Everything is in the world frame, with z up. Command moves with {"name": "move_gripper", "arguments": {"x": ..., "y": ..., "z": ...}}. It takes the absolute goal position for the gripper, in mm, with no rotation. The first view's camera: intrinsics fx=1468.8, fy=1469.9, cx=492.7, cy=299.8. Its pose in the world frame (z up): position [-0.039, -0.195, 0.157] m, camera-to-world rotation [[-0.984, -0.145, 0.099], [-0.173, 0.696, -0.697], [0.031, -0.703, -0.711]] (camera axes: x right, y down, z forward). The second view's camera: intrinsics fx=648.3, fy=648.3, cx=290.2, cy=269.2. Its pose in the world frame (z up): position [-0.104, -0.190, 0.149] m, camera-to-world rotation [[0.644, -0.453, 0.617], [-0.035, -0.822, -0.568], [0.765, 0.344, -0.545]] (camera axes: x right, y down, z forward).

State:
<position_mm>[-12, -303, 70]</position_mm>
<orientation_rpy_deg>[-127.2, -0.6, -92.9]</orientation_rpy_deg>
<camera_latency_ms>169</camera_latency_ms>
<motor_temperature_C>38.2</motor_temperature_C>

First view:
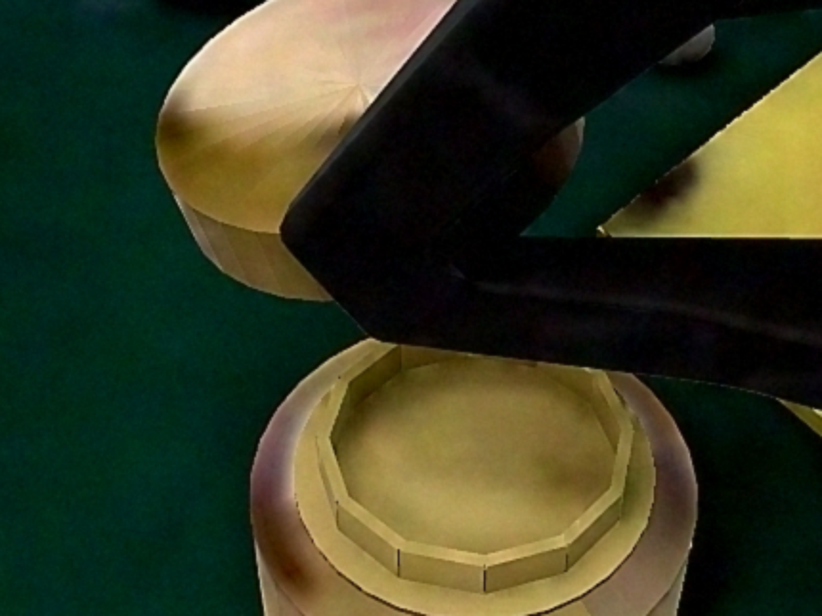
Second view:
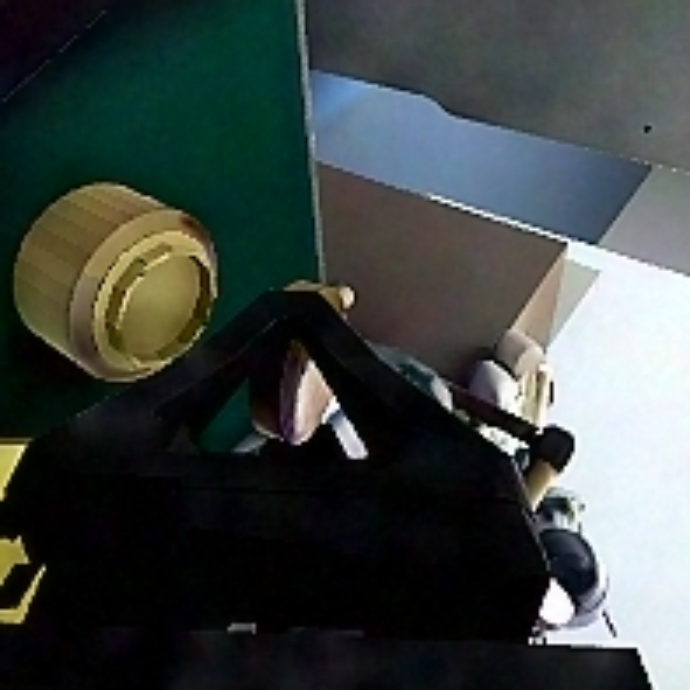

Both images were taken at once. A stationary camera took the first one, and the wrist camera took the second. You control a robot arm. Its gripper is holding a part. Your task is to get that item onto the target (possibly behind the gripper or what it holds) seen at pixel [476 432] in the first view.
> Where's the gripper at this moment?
[-12, -303, 70]
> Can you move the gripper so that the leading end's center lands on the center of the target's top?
{"name": "move_gripper", "arguments": {"x": -24, "y": -295, "z": 39}}
